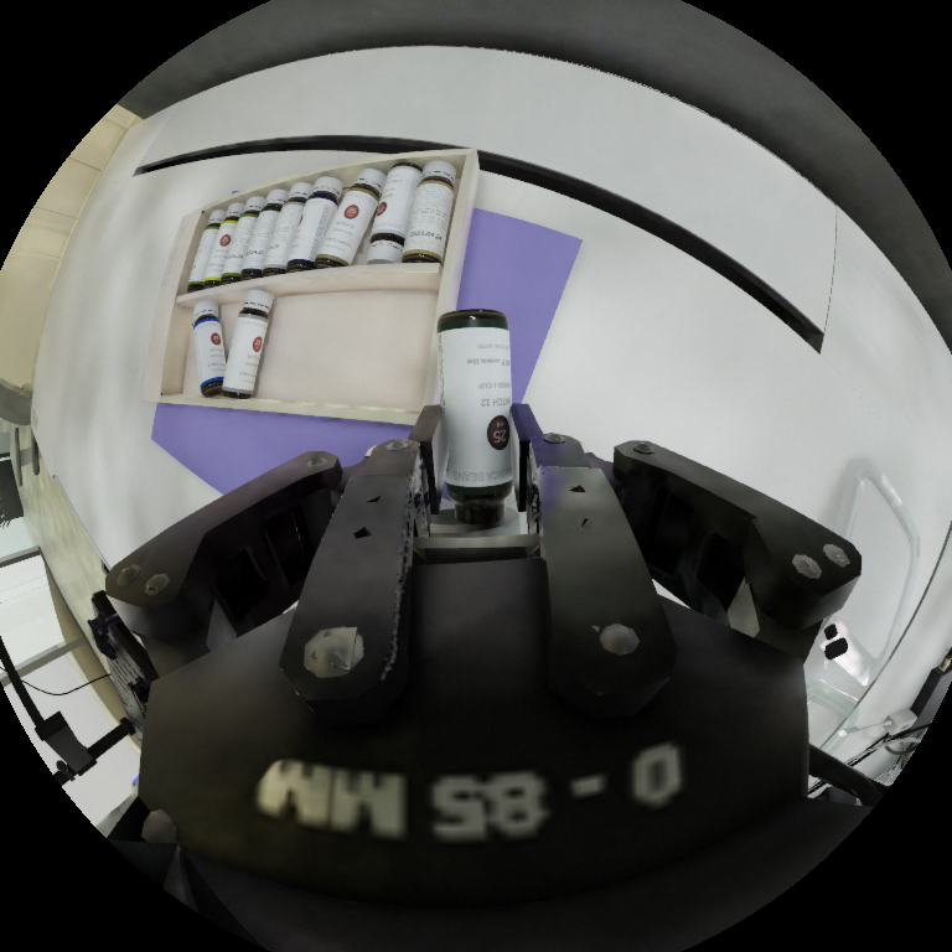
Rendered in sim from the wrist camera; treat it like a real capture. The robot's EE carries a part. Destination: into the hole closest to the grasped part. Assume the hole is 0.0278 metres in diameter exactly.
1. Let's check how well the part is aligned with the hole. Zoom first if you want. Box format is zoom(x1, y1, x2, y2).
zoom(270, 220, 630, 580)
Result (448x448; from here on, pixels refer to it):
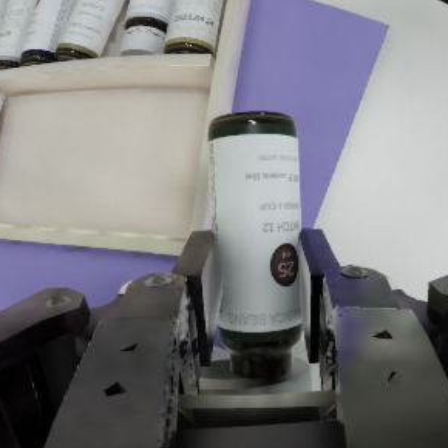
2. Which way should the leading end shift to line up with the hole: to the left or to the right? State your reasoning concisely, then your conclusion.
Leading end at (261, 367), hole at (233, 368)
Gap along the axis ≈ 2.9 mm
Pushed straight in, it lands at (262, 377)
Its miss has a component of 28.0 px to the right
Scale that way ≈ 3.28 px/mm
Offset = 28.0 / 3.28 = 8.5 mm
Final answer: left
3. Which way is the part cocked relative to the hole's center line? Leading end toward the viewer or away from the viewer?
away
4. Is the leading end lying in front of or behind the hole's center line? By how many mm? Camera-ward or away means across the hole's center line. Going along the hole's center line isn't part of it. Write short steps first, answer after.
Leading end at (261, 367), hole at (233, 368)
Gap along the axis ≈ 2.9 mm
Pushed straight in, it lands at (262, 377)
Its miss has a component of 10.2 px toward the viewer
Scale that way ≈ 0.8 px/mm
Offset = 10.2 / 0.8 = 12.7 mm
Final answer: in front, 12.7 mm
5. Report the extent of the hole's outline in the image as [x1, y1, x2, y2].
[190, 358, 277, 379]
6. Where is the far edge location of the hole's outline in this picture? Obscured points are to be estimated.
(234, 358)
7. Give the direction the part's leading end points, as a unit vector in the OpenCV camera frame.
[0.04, 0.97, 0.25]
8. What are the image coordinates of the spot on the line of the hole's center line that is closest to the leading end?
(233, 359)
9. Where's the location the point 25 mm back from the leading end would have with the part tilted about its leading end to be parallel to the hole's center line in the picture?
(258, 281)
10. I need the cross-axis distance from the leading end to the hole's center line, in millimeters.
15.4 mm
